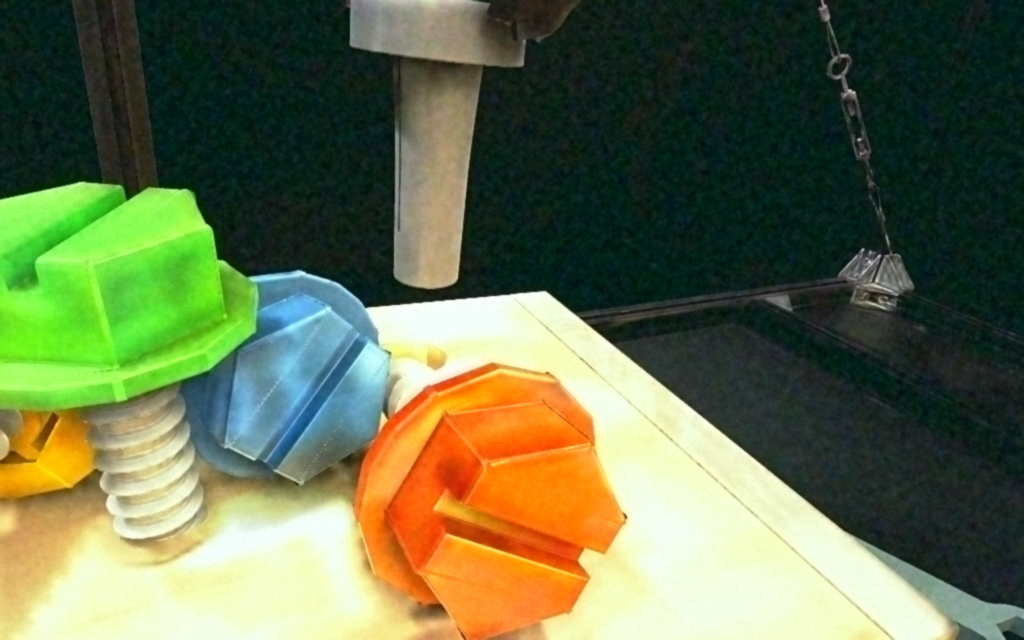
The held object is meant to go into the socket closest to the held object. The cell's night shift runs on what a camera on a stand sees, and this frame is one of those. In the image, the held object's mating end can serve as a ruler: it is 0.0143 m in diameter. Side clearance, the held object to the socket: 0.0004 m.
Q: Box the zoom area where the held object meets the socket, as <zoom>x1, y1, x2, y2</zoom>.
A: <zoom>200, 0, 680, 480</zoom>
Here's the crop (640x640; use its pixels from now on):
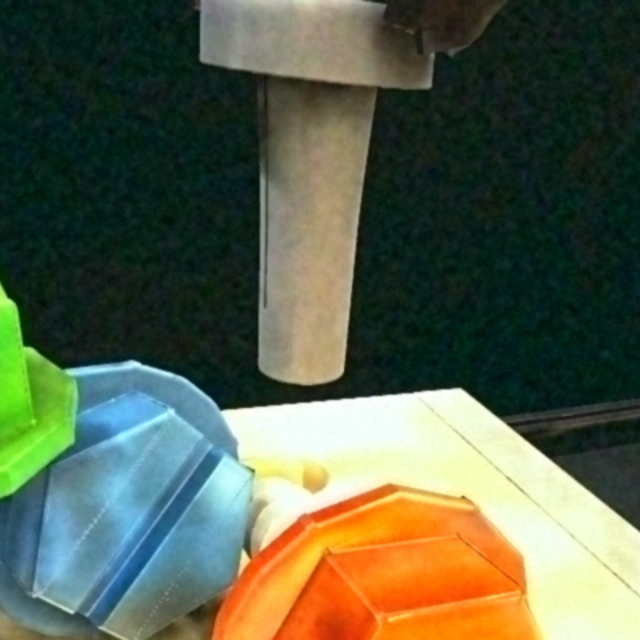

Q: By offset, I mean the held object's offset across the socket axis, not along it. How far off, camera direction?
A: 1.5 mm too far from the camera.

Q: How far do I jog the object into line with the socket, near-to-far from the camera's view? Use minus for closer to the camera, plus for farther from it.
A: -1.5 mm

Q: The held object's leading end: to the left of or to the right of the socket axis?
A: right

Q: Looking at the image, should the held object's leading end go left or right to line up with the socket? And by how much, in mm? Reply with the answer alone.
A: left, 1.8 mm

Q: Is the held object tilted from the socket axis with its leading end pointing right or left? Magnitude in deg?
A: 0 deg

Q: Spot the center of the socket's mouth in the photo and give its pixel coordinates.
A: (285, 475)

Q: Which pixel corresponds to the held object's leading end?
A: (301, 369)

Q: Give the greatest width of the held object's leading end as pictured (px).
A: 86 px

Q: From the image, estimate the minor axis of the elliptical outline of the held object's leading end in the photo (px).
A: 31 px

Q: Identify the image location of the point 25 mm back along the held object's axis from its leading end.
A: (309, 217)

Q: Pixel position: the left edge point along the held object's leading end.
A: (258, 366)

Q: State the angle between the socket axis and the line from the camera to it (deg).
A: 61 deg

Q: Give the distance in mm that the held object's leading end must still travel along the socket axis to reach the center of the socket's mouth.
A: 19.4 mm

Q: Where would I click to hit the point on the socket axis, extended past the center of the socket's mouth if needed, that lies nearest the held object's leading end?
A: (290, 372)

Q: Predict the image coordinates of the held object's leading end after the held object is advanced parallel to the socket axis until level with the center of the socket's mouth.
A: (295, 471)

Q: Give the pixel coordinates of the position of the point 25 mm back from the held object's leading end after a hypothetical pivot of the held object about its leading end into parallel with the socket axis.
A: (309, 217)

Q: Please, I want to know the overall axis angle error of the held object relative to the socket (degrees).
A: 0 deg
